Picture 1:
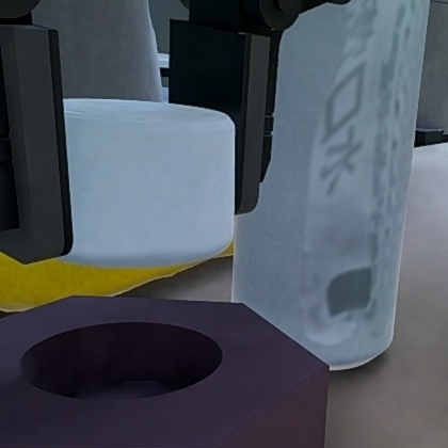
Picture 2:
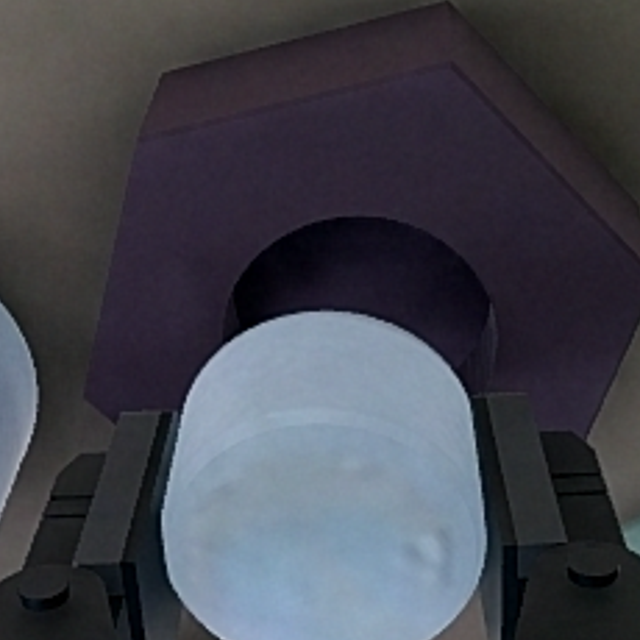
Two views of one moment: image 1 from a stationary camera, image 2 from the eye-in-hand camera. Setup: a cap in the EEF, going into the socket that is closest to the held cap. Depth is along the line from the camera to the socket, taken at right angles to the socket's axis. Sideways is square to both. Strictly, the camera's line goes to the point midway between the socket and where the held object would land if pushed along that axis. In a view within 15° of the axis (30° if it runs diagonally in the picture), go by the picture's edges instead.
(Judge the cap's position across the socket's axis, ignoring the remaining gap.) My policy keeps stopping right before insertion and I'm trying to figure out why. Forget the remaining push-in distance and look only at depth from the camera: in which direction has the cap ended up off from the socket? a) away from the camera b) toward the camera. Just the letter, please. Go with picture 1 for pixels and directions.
a

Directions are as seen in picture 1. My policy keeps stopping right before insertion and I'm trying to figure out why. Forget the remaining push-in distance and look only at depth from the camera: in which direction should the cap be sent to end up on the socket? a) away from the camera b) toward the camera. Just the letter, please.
b

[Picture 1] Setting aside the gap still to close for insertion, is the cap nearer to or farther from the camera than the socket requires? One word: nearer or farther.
farther

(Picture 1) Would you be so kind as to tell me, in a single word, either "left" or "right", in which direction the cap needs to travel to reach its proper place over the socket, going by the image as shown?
left

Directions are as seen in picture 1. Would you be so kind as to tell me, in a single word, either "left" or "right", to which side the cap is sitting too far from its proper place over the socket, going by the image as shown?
right
